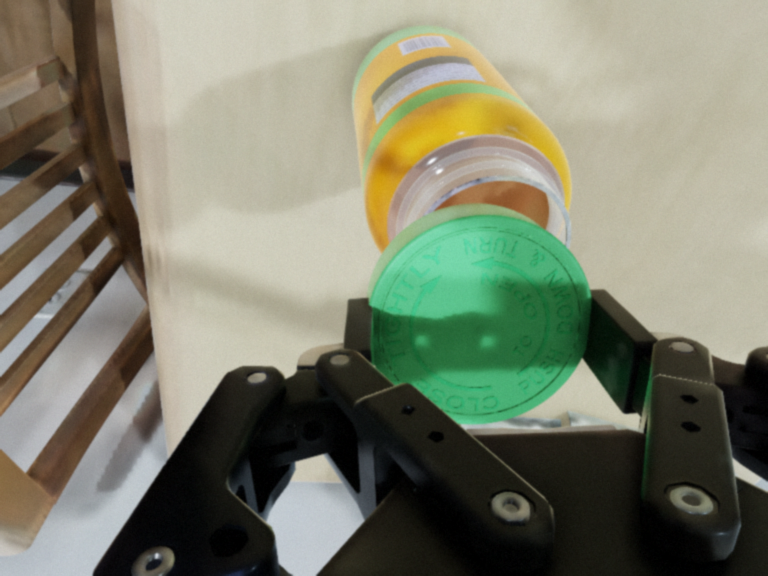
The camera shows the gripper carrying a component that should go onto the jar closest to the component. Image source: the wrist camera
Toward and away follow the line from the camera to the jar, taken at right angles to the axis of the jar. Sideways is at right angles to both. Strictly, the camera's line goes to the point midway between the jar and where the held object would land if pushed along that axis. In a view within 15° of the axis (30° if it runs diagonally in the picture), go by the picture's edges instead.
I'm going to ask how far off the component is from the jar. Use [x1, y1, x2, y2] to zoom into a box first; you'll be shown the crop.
[260, 50, 690, 480]
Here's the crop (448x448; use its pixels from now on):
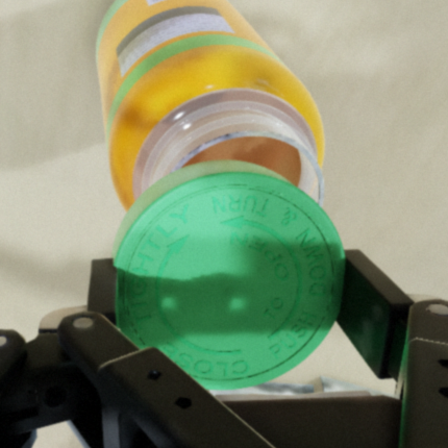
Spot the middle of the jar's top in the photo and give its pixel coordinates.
(239, 210)
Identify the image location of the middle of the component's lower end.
(217, 267)
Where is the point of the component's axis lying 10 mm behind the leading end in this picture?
(223, 278)
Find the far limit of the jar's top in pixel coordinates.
(259, 269)
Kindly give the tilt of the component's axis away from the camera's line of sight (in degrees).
23°
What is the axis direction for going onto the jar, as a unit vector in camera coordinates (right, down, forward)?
[-0.08, -0.62, 0.78]
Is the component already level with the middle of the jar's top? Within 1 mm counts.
No
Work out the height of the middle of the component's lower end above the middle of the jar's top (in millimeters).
25.4 mm
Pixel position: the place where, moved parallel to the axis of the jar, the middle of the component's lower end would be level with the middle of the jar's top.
(203, 221)
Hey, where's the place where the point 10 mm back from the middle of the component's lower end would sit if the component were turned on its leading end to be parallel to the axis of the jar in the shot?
(224, 287)
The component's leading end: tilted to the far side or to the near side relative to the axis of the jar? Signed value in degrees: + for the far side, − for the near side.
19
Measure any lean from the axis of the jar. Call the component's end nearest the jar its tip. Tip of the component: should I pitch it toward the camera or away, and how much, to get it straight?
Toward, 19°
